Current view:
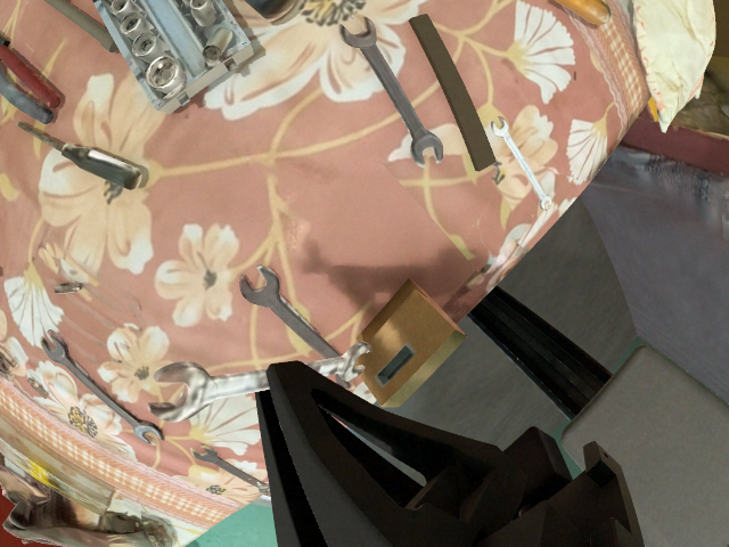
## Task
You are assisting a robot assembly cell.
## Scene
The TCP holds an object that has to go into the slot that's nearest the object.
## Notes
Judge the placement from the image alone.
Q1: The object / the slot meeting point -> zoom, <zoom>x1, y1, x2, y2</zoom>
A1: <zoom>280, 280, 450, 450</zoom>
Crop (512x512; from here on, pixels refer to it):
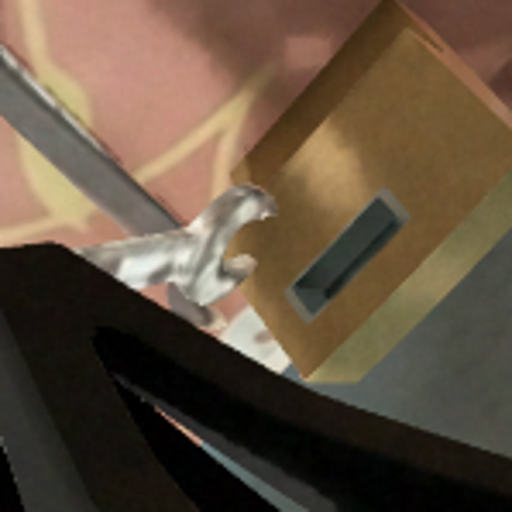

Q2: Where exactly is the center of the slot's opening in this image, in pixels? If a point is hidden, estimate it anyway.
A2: x=345, y=256

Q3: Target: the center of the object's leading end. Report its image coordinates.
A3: x=260, y=236

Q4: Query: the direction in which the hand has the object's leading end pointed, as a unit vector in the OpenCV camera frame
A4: [0.53, 0.10, 0.84]

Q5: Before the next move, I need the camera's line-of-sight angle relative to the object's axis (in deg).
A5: 32.8

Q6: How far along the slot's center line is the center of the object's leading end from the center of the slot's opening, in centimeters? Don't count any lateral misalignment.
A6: 2.62 cm

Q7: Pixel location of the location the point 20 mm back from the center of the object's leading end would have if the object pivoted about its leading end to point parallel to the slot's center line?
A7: x=179, y=217

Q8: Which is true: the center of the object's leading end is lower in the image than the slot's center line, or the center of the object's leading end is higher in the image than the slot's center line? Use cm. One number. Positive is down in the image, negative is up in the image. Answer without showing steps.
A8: -0.01

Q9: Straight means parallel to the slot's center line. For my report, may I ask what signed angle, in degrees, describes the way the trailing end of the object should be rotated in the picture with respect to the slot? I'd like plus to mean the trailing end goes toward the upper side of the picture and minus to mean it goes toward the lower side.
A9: +13.9°

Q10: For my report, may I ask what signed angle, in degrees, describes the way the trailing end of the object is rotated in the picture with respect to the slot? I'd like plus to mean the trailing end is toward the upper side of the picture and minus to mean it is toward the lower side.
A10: -13.9°

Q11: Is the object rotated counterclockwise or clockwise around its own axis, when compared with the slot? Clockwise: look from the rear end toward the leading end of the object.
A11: Counterclockwise

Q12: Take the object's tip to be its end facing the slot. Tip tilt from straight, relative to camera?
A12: 5.7° away from the camera.

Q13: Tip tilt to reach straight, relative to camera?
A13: 5.7° toward the camera.
